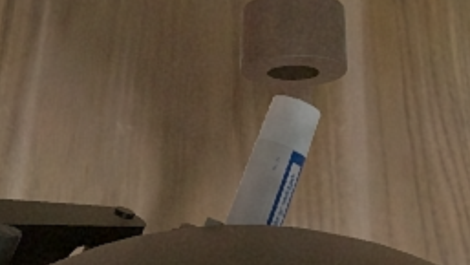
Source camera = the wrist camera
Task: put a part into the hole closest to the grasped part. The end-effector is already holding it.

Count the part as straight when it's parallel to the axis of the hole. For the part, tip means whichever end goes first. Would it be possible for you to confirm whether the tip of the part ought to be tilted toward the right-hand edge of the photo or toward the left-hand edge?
It ought to be tilted toward the left-hand edge.
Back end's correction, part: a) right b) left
a
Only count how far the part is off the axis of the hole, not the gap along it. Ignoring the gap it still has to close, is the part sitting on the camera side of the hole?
Yes
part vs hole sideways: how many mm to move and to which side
1.3 mm, left
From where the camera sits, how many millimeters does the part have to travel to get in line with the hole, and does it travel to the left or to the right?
1.3 mm, to the left
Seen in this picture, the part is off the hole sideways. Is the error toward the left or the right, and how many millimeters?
Toward the right, 1.3 mm
